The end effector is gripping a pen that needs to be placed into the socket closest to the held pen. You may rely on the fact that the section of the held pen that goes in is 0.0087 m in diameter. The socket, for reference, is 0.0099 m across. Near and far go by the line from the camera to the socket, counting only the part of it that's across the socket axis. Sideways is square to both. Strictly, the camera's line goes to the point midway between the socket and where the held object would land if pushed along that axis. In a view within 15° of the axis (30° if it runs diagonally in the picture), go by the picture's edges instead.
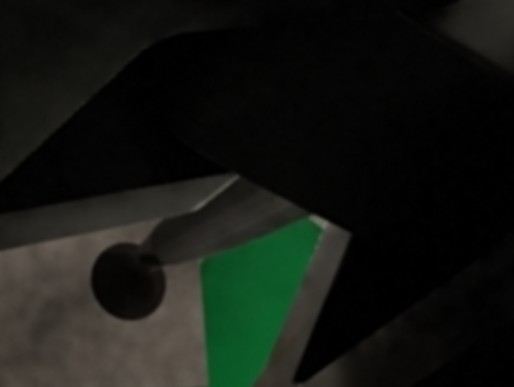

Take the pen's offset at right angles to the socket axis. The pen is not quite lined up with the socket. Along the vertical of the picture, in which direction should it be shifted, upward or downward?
Downward
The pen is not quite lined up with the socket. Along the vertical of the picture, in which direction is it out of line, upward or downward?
Upward
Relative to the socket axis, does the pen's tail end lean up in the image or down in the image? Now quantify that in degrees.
1° down
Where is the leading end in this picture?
[148, 254]
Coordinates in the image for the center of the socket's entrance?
[128, 281]
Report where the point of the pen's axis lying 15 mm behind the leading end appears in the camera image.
[201, 226]
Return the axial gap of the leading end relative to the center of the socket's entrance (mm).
6.8
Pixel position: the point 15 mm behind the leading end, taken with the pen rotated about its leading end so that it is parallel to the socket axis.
[201, 224]
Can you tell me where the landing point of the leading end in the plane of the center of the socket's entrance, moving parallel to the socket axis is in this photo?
[126, 267]
